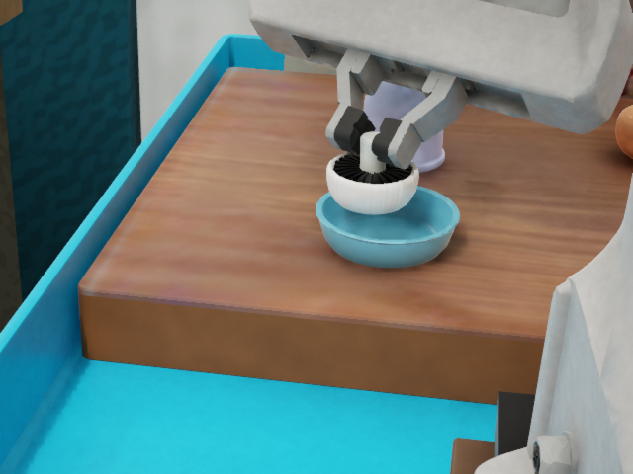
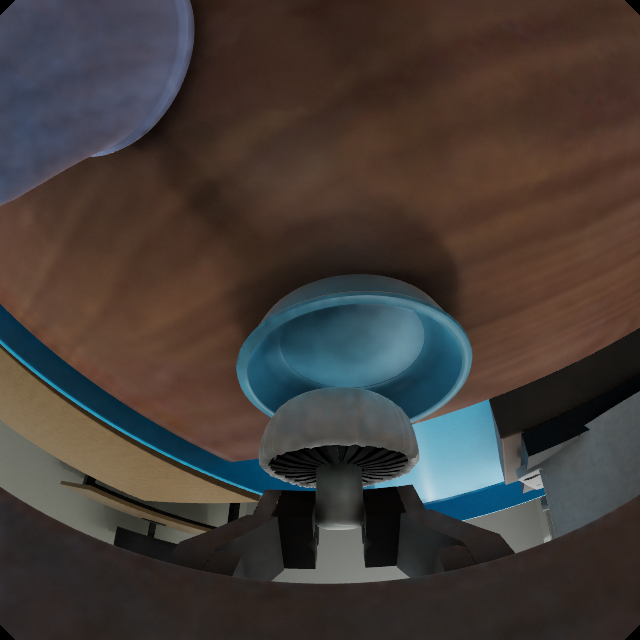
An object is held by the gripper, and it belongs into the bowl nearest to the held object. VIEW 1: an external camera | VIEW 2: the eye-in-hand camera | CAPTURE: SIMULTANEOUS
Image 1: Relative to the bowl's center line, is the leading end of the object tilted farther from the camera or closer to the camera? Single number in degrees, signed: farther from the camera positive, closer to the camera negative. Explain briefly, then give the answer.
If it were straight, the object would be seen about 66° from end-on
It's seen about 65° from end-on
Its back end leans 66 - 65 = 1° closer to the camera, so its leading end points farther from the camera
=> +1
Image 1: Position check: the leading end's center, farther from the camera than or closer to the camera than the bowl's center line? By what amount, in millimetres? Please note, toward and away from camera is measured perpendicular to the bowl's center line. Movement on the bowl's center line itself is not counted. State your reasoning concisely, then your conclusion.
Image 1: leading end at x=371, y=201, bowl at x=387, y=209
Image 2: leading end at x=338, y=414, bowl at x=356, y=387
Let g be the gap along the axis, d the offset away from image 1's camera, and s the offset to the right in image 1
s ≈ -8.6 mm
In image 1 it looks 3.8 mm out along the axis: 0.91 g + 0.42 d = 3.8
In image 2 it looks 8.1 mm out along the axis: 0.84 g - 0.47 d - 0.26 s = 8.1
Solving: g = 5.4 mm, d = -2.7 mm
=> closer, 2.7 mm
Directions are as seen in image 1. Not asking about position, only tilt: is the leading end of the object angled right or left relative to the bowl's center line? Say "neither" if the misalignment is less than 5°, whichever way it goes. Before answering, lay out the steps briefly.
Leading end at x=371, y=201
30 mm back along its center line: x=373, y=146
If it were straight, that would be at x=373, y=145
The difference has a component of 0.2 px left
At about 2.04 px/mm, that's 0.2 / 2.04 = 0.1 mm
Its back end leans asin(0.1 / 30) = 0° that way
=> neither
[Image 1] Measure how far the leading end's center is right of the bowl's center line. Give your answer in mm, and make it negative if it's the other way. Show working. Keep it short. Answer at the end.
Leading end at x=371, y=201, bowl at x=387, y=209
Gap along the axis ≈ 5.5 mm
Pushed straight in, it lands at x=370, y=211
Its miss has a component of 17.0 px left
Scale that way ≈ 1.99 px/mm
Offset = 17.0 / 1.99 = 8.5 mm
=> -8.5
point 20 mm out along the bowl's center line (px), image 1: x=389, y=173
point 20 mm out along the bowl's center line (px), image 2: x=359, y=447
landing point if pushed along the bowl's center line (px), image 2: x=337, y=399
